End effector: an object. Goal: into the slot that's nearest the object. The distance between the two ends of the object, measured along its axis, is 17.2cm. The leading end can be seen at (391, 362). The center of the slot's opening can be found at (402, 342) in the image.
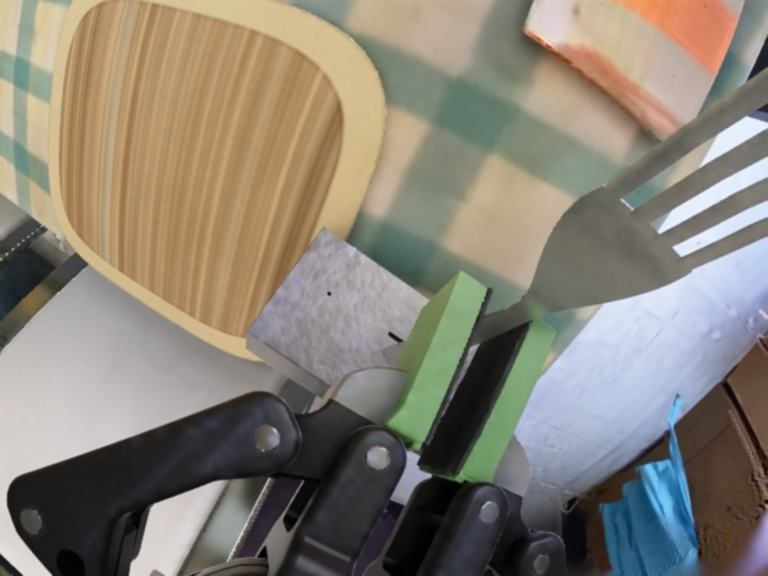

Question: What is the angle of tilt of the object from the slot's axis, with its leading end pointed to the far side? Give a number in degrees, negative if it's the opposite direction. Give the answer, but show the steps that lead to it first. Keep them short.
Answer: Leading end at (391, 362)
50 mm back along its center line: (432, 343)
If it were straight, that would be at (444, 340)
The difference has a component of 11.7 px to the near side
At about 2.62 px/mm, that's 11.7 / 2.62 = 4.5 mm
Its tail end leans asin(4.5 / 50) = 5° that way, so its leading end points to the far side
Final answer: 5
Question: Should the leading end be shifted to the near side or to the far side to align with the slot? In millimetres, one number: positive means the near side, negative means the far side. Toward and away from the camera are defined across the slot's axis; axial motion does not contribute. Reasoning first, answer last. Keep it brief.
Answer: Leading end at (391, 362), slot at (402, 342)
Gap along the axis ≈ 3.1 mm
Pushed straight in, it lands at (388, 363)
Its miss has a component of 21.3 px to the near side
Scale that way ≈ 2.0 px/mm
Offset = 21.3 / 2.0 = 10.6 mm
Final answer: -10.6
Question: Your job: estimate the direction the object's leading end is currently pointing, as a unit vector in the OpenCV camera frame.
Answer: [-0.26, 0.30, 0.92]
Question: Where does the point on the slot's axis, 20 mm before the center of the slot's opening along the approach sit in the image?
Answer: (420, 333)
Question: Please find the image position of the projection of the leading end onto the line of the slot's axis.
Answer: (405, 341)
